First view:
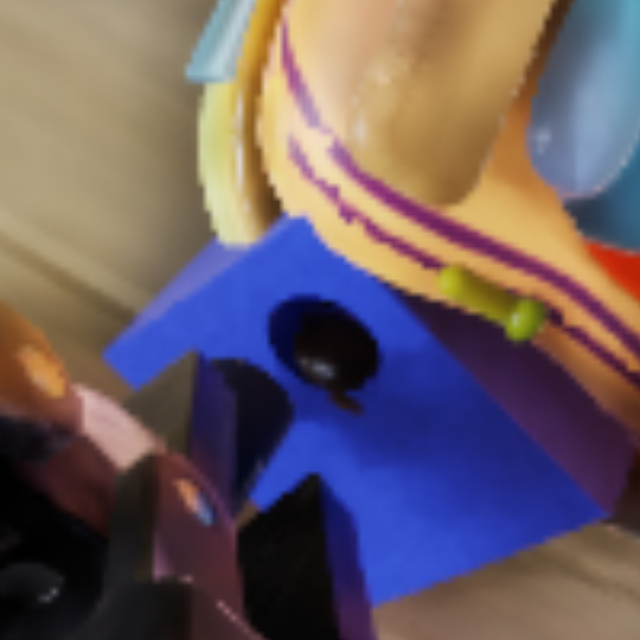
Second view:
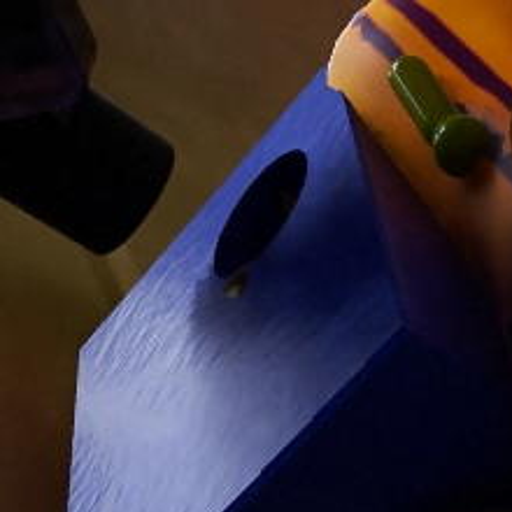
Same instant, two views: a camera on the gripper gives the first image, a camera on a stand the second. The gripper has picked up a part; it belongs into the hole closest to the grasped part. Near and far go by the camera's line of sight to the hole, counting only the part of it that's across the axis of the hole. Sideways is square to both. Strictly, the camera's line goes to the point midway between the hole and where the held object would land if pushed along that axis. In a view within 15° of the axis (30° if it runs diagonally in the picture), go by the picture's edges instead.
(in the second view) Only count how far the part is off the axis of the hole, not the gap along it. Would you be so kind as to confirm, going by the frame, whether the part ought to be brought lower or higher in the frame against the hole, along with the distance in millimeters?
Higher, 6 mm
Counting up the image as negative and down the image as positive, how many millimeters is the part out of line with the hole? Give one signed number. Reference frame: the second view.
+6 mm
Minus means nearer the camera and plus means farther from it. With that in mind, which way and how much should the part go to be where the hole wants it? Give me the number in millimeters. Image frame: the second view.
-5 mm
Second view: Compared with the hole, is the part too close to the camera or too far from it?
Too far
